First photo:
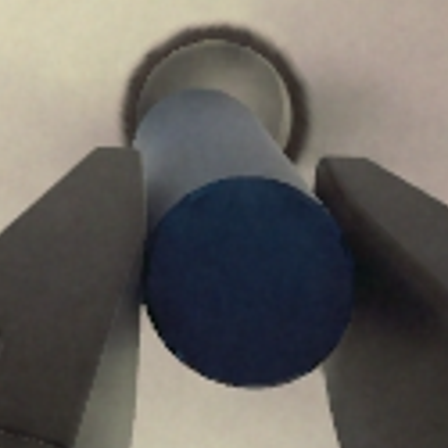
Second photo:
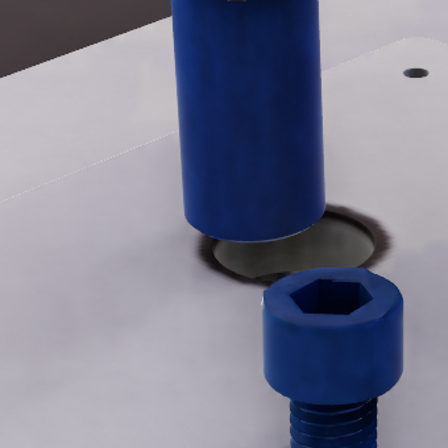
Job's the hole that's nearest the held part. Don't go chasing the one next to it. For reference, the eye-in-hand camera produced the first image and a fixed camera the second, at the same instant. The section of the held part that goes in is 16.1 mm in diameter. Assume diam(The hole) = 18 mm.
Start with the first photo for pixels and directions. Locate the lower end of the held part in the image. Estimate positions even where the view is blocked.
(201, 157)
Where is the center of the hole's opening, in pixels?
(214, 118)
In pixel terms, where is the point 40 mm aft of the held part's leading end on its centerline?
(238, 251)
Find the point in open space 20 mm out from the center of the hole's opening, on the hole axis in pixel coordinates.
(232, 148)
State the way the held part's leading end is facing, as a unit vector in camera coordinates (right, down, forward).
[0.03, -0.04, 1.00]
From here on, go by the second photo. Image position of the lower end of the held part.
(255, 213)
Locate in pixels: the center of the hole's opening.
(293, 243)
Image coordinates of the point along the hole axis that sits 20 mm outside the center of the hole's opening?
(288, 78)
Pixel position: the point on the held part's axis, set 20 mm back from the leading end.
(247, 46)
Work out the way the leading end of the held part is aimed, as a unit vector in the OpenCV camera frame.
[0.05, 0.88, 0.47]
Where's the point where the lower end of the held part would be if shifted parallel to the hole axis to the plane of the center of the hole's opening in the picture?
(256, 240)
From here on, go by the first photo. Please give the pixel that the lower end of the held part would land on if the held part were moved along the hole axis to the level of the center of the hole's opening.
(198, 152)
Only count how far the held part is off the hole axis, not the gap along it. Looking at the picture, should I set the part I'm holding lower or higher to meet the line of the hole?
higher
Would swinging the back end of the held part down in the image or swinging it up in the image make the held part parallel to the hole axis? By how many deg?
0°
